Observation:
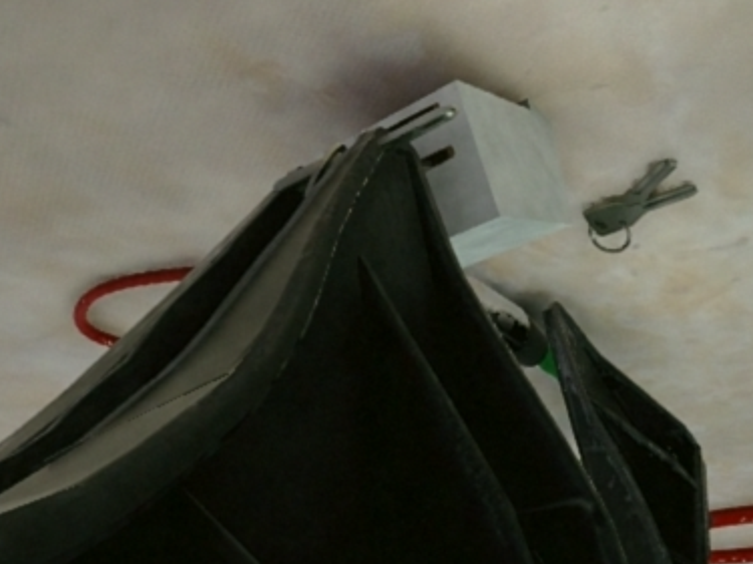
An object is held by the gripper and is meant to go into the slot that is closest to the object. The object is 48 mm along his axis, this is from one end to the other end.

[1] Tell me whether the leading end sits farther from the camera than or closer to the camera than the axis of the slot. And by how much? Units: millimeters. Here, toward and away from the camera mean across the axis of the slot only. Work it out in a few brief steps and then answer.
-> Leading end at (426, 168), slot at (418, 167)
Gap along the axis ≈ 1.0 mm
Pushed straight in, it lands at (428, 169)
Its miss has a component of 10.2 px closer to the camera
Scale that way ≈ 3.42 px/mm
Offset = 10.2 / 3.42 = 3.0 mm
So: 3.0 mm closer
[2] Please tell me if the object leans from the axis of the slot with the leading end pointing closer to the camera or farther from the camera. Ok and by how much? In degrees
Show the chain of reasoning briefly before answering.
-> Leading end at (426, 168)
30 mm back along its center line: (351, 167)
If it were straight, that would be at (347, 153)
The difference has a component of 6.9 px closer to the camera
At about 3.75 px/mm, that's 6.9 / 3.75 = 1.8 mm
Its back end leans asin(1.8 / 30) = 3° that way, so its leading end points farther from the camera
So: 3 deg farther
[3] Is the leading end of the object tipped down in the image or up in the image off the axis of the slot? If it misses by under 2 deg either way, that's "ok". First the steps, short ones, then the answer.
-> Leading end at (426, 168)
30 mm back along its center line: (351, 167)
If it were straight, that would be at (347, 153)
The difference has a component of 13.1 px down in the image
At about 4.89 px/mm, that's 13.1 / 4.89 = 2.7 mm
Its back end leans asin(2.7 / 30) = 5° that way, so its leading end points up in the image
So: Up
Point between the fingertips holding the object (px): (325, 149)
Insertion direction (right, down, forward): [0.55, 0.18, 0.81]
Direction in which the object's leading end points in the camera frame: [0.52, 0.09, 0.85]
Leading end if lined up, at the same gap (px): (415, 167)
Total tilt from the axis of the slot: 6 deg
